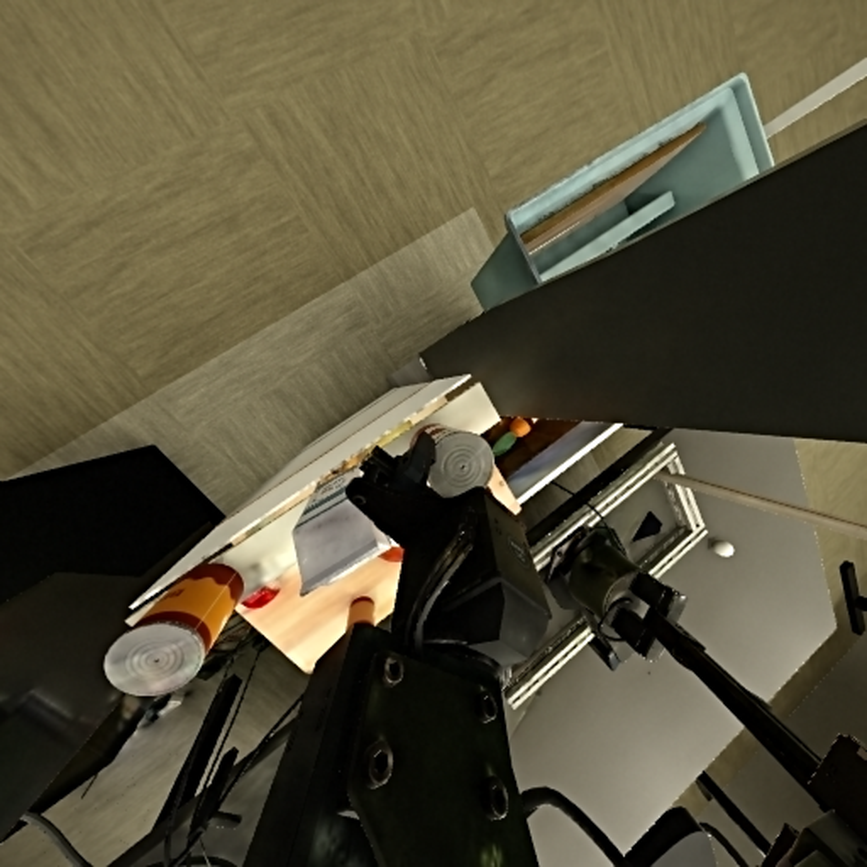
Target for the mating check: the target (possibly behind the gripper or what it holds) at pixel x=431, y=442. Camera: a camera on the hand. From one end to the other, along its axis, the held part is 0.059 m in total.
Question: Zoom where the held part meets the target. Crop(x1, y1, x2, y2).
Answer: crop(270, 310, 530, 570)
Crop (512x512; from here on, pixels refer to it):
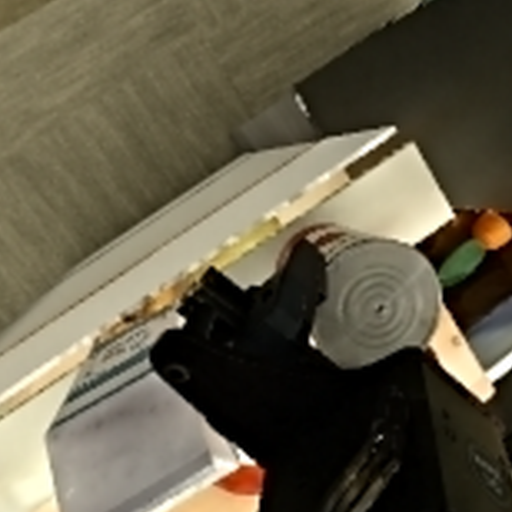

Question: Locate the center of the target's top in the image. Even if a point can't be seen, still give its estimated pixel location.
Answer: (318, 260)

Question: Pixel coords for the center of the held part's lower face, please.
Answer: (324, 273)

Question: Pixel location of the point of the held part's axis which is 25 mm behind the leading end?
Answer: (343, 286)

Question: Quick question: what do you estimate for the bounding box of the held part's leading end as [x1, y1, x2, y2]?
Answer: [274, 223, 372, 323]

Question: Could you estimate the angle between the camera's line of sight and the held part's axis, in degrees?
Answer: 19

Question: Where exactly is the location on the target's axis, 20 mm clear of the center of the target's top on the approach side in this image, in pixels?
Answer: (330, 269)

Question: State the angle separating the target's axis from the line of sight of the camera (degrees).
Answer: 17

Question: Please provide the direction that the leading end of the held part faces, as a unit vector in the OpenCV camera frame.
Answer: [-0.26, -0.12, 0.96]

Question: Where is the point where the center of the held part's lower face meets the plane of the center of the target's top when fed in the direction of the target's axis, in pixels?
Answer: (317, 268)

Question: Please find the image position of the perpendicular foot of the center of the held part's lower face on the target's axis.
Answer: (325, 265)

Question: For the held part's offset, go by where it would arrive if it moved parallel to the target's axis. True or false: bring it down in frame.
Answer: False

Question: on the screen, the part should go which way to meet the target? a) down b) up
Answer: b
